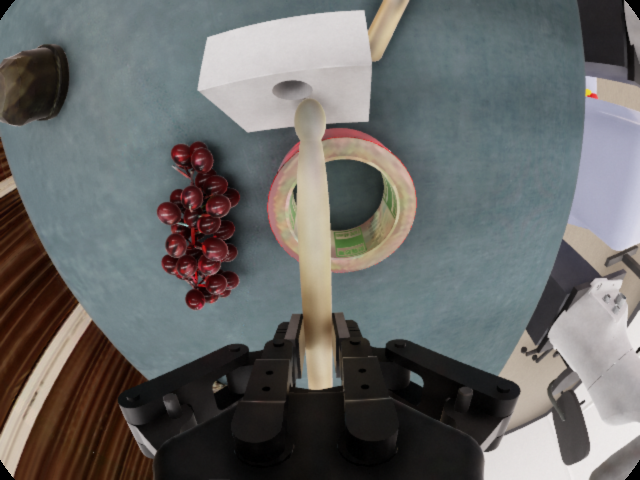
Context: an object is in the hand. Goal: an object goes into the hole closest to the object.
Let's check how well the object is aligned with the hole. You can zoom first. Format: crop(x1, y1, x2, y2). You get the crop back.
crop(230, 60, 410, 240)
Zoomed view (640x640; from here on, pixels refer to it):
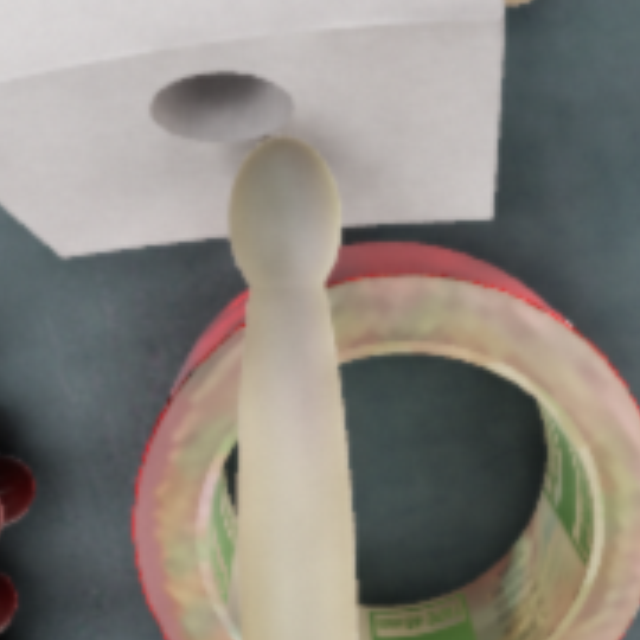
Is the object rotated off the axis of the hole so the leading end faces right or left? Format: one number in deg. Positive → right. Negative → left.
-1
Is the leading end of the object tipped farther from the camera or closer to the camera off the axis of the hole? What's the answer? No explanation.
closer
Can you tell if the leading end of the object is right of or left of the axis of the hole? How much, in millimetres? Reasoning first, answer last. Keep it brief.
Leading end at (282, 136), hole at (221, 109)
Gap along the axis ≈ 0.4 mm
Pushed straight in, it lands at (282, 134)
Its miss has a component of 60.4 px right
Scale that way ≈ 7.8 px/mm
Offset = 60.4 / 7.8 = 7.7 mm
=> 7.7 mm right
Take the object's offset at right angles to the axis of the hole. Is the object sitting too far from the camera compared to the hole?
Yes
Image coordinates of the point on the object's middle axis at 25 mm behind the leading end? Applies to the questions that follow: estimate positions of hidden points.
(287, 318)
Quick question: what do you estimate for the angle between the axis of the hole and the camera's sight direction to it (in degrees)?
59
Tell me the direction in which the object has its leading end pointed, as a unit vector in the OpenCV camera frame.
[-0.03, -0.96, -0.29]
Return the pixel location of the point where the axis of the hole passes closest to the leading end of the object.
(221, 111)
